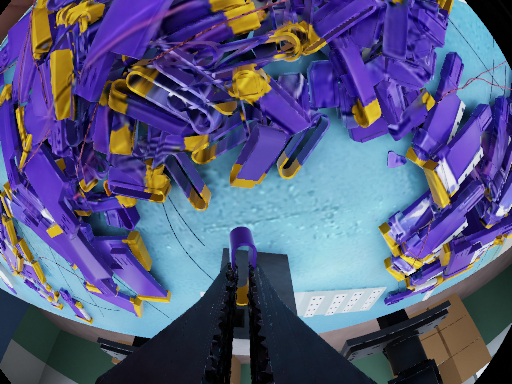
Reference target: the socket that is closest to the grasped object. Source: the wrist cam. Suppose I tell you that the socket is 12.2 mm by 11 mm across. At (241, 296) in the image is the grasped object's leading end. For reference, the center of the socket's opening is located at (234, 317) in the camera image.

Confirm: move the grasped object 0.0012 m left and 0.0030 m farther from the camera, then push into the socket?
Not yet. That move goes the wrong way. Swing the grasped object's back end 7.4° right and 3.0° closer to the camera, pivoting on its leading end. Turn it 9.0° clockwise, as seen from its back end. Shift the grasped object 0.0012 m left and 0.0030 m closer to the camera. Then guide it straight in.
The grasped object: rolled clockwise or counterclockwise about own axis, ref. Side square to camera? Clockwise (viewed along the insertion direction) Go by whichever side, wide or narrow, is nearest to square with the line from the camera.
Counterclockwise
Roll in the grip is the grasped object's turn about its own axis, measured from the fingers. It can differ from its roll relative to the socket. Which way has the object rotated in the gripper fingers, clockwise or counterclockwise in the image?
Counterclockwise
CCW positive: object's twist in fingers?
+9.1°
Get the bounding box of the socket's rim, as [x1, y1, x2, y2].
[224, 307, 244, 327]
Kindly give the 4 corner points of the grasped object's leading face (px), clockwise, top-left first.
(233, 289), (246, 288), (250, 304), (236, 306)
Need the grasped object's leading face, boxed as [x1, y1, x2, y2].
[233, 288, 250, 306]
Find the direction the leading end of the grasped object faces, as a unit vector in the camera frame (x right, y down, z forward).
[-0.05, 0.90, 0.43]
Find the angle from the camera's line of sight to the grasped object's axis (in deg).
36.6°
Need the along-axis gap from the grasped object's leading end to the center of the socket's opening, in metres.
0.0188 m
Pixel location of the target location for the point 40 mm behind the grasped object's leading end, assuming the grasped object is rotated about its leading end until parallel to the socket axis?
(255, 239)
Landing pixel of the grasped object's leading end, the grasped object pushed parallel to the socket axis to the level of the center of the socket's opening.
(237, 313)
